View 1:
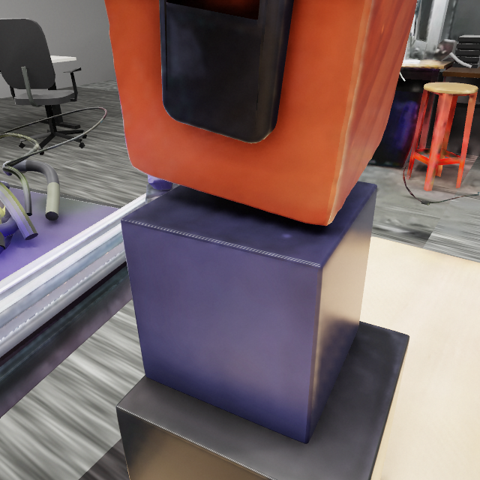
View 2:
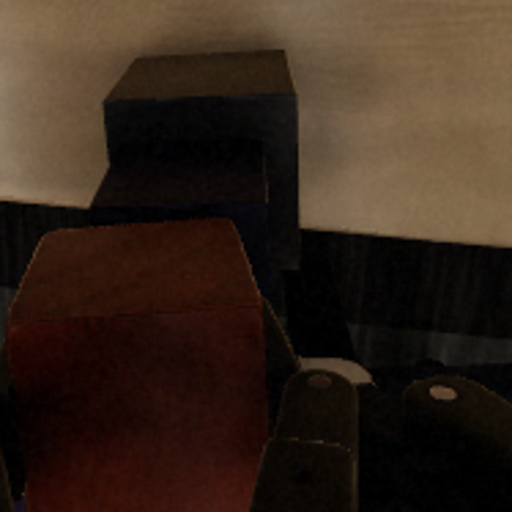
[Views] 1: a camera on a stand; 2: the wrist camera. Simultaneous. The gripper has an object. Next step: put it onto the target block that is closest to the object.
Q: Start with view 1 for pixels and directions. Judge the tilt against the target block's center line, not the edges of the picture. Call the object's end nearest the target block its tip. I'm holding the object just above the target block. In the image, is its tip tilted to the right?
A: No

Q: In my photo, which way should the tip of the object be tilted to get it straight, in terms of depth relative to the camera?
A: Toward the camera

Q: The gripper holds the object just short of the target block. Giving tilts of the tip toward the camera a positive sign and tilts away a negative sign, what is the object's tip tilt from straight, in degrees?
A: -11°

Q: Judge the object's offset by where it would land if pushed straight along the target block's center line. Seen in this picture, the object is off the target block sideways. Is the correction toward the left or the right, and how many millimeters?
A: Toward the left, 1.7 mm

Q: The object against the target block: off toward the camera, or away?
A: away
